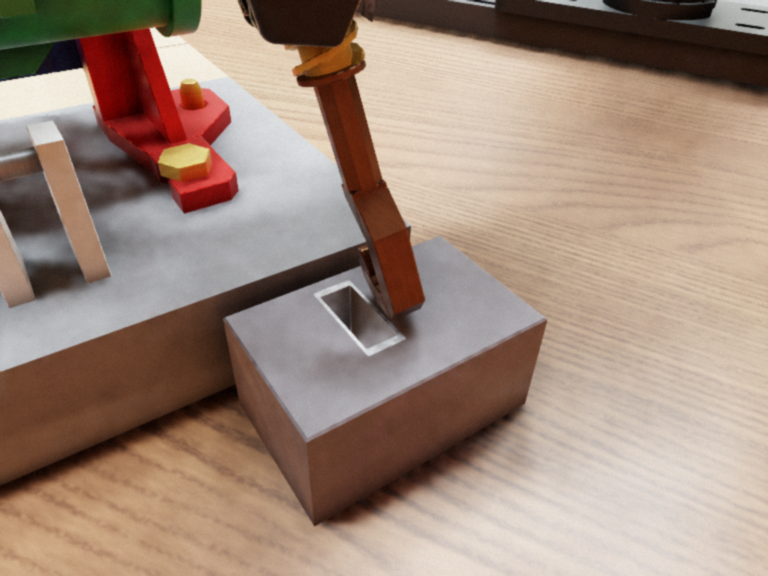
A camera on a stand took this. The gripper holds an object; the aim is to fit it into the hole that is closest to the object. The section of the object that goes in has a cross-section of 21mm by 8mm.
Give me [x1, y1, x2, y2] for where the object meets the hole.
[190, 0, 610, 420]
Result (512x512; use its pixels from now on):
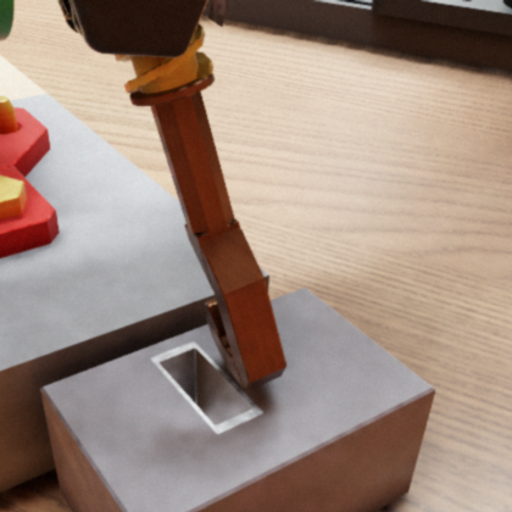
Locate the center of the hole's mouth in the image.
(204, 384)
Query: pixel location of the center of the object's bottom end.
(253, 371)
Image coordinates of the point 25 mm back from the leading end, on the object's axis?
(222, 261)
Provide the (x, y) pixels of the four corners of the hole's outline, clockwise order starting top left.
(158, 362), (195, 347), (254, 408), (215, 425)
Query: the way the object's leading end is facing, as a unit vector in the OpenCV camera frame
[0.24, 0.82, 0.52]
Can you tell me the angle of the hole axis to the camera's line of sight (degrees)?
48
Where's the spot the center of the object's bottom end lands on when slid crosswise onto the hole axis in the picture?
(204, 375)
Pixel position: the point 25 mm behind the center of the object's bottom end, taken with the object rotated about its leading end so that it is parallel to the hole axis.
(259, 266)
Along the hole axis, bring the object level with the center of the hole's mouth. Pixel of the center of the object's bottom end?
(253, 380)
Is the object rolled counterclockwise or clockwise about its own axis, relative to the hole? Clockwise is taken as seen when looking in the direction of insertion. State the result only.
clockwise
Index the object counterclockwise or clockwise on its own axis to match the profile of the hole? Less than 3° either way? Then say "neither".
counterclockwise
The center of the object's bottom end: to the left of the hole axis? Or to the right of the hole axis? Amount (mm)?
9.8 mm right
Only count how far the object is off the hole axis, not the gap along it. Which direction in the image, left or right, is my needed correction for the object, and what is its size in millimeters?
Left, 9.8 mm
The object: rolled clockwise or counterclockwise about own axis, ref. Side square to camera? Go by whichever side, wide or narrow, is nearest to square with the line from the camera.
counterclockwise
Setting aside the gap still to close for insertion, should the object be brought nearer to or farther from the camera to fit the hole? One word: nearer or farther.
nearer
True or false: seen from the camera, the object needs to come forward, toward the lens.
True
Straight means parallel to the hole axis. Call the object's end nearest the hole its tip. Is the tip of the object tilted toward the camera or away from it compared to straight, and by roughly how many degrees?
Toward the camera, 7°
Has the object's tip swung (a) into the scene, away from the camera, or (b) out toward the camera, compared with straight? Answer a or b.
b
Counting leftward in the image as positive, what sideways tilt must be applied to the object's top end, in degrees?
-15°
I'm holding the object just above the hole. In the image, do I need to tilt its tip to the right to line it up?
No
